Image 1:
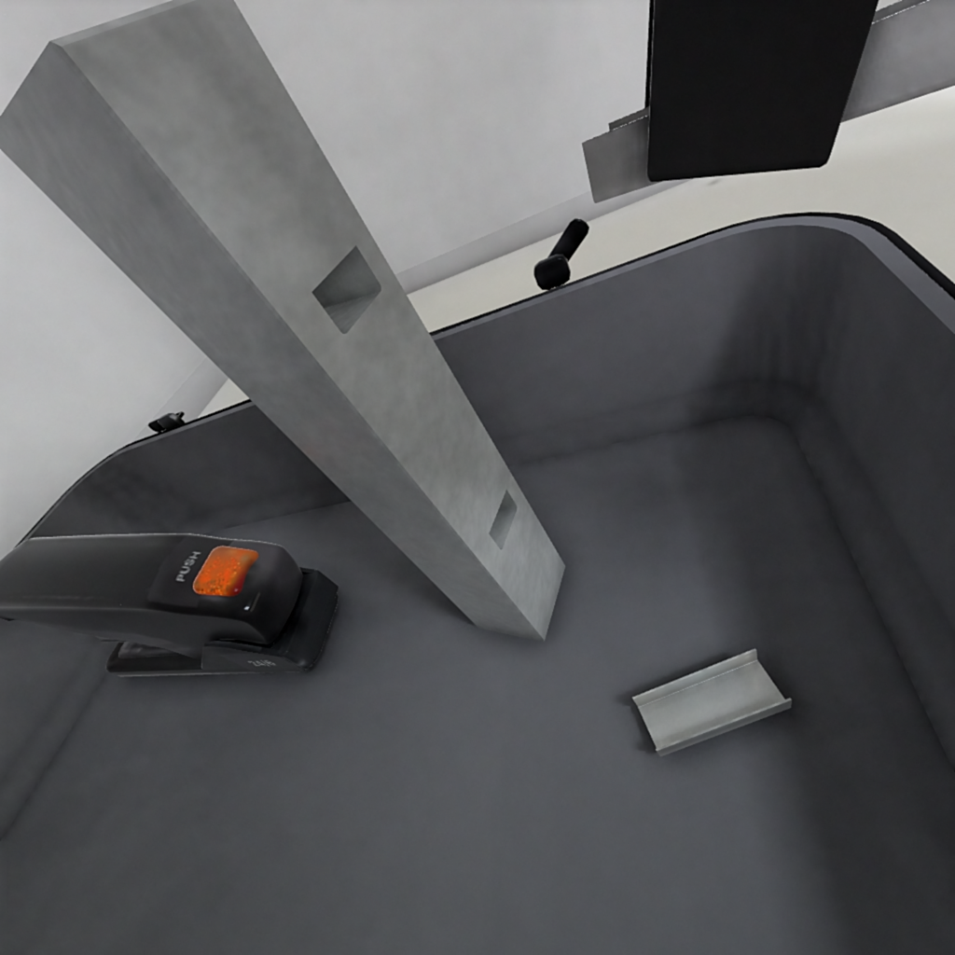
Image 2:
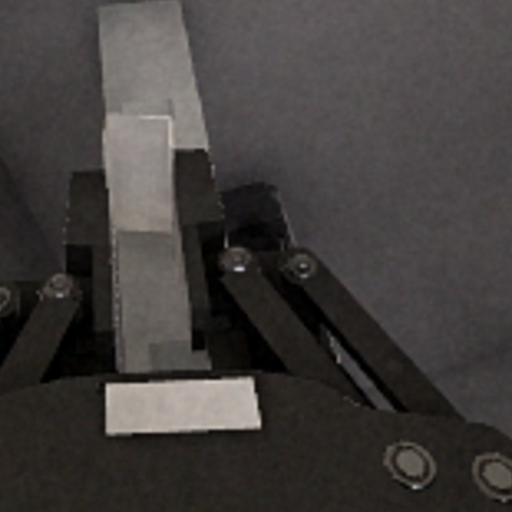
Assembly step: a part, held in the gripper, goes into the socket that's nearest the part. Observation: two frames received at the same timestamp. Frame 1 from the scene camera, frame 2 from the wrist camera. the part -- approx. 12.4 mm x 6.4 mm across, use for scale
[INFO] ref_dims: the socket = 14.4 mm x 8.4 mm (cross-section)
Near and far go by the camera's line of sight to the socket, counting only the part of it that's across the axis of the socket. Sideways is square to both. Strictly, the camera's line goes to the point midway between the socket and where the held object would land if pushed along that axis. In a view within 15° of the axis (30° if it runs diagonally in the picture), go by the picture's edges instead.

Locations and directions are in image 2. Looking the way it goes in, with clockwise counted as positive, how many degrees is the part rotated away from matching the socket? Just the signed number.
+10
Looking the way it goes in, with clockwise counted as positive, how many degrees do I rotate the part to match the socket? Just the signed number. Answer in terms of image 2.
-10
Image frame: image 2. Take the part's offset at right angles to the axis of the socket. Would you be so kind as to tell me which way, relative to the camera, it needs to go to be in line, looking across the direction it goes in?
Away from the camera
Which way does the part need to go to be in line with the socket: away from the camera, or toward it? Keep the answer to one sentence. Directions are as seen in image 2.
It needs to go away from the camera.
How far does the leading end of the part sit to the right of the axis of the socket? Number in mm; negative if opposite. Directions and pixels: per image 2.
-6.3
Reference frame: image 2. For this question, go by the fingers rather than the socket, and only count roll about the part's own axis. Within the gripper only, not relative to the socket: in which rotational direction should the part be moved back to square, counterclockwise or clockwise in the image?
Counterclockwise
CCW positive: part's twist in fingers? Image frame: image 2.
-8°
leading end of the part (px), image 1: (601, 162)
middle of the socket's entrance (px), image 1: (350, 290)
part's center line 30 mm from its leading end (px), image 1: (940, 35)
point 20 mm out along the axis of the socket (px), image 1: (443, 260)
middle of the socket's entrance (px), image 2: (182, 359)
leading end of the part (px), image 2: (144, 243)
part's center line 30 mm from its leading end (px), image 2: (138, 135)
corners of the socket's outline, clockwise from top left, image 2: (147, 343), (211, 337), (217, 376), (151, 382)
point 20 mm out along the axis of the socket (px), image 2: (178, 300)
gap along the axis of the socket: 43.0 mm
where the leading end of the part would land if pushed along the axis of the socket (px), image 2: (154, 376)
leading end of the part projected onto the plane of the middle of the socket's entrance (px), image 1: (358, 253)
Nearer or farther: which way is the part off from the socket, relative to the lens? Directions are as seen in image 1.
Farther
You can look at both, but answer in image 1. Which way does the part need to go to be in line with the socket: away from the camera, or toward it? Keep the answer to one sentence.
It needs to go toward the camera.
